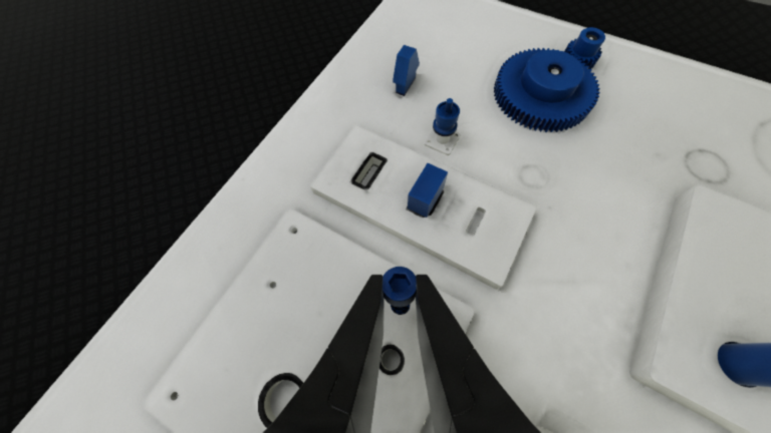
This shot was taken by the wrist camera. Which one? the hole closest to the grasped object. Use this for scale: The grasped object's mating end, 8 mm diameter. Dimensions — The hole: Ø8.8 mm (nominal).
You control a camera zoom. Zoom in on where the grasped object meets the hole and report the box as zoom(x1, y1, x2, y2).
zoom(310, 210, 500, 400)
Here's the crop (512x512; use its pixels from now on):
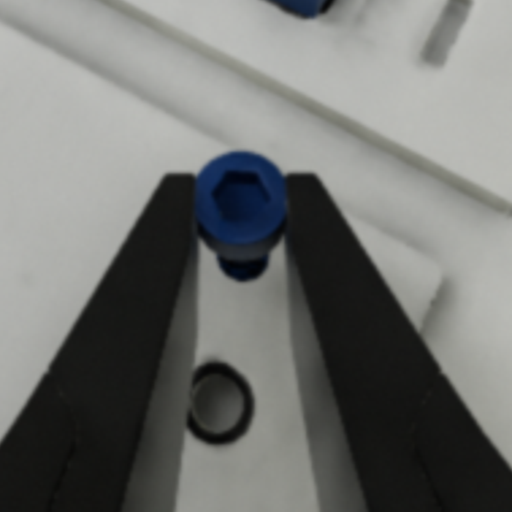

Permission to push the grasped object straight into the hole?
No. Tilt the grasped object's rear end 8 degrees toward the bottom of the picture, pivoting on its leading end. Move the grasped object 5 mm to the left and 21 mm toward the bottom of the picture. Then push it straight in.
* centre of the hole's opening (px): (216, 403)
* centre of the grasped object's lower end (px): (243, 256)
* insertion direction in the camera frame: [0.04, 0.40, 0.92]
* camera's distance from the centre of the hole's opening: 15.8 cm
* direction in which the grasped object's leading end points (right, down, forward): [0.05, 0.52, 0.85]
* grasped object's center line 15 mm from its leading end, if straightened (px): (243, 241)
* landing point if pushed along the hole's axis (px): (243, 272)
